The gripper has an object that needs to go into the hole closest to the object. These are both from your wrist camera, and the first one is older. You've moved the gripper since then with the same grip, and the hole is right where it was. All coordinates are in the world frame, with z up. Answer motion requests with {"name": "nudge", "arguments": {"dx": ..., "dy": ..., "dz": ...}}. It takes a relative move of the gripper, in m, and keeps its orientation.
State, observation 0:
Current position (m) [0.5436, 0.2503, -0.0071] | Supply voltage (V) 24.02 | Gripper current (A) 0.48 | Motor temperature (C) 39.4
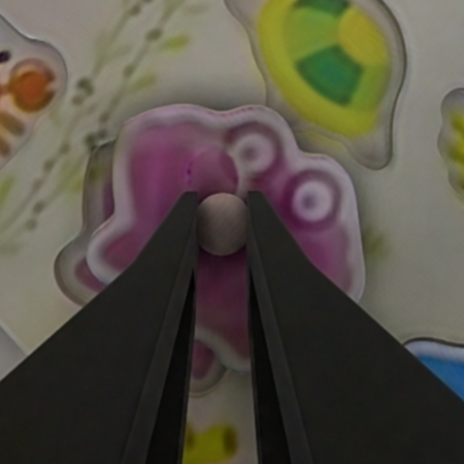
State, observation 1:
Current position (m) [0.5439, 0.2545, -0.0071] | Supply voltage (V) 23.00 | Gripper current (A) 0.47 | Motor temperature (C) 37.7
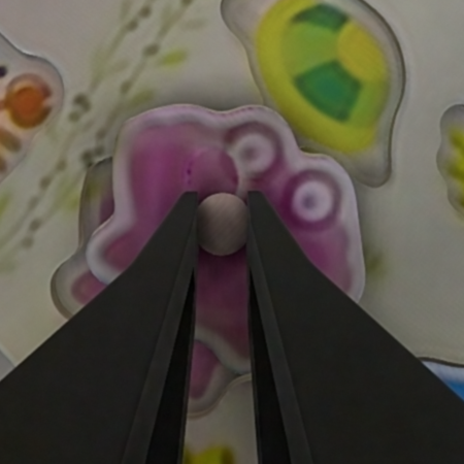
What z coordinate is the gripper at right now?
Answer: -0.0071 m
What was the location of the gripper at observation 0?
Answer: [0.5436, 0.2503, -0.0071]
